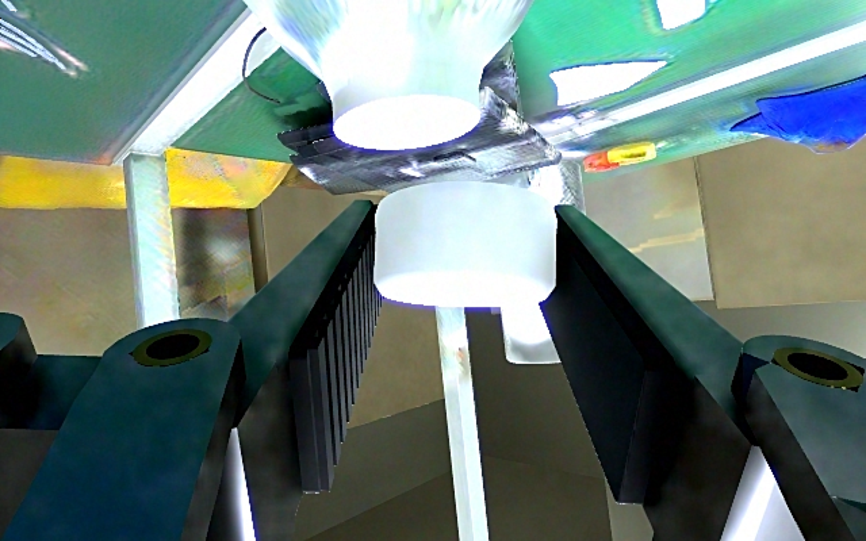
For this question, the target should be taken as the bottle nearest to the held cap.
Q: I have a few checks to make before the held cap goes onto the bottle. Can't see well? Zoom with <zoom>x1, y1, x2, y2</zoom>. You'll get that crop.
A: <zoom>170, 0, 580, 410</zoom>
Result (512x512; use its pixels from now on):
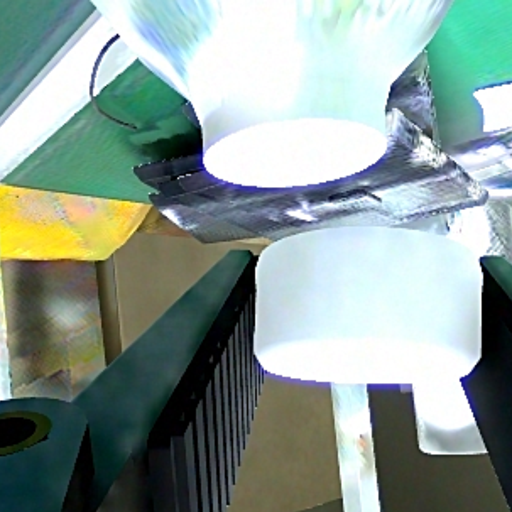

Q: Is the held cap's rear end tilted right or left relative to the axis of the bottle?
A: Left

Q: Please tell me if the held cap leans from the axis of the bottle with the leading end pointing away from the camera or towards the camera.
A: Away

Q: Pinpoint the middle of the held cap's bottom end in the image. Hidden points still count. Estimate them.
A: [367, 266]

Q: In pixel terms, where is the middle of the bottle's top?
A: [296, 157]

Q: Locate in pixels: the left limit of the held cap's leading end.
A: [258, 265]

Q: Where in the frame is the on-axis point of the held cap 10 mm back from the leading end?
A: [366, 327]

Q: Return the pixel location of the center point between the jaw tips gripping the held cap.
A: [363, 311]

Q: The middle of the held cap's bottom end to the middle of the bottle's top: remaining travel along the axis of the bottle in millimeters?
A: 19.4 mm

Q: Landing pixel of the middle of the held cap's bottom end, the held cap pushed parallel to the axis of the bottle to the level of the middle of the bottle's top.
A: [354, 149]
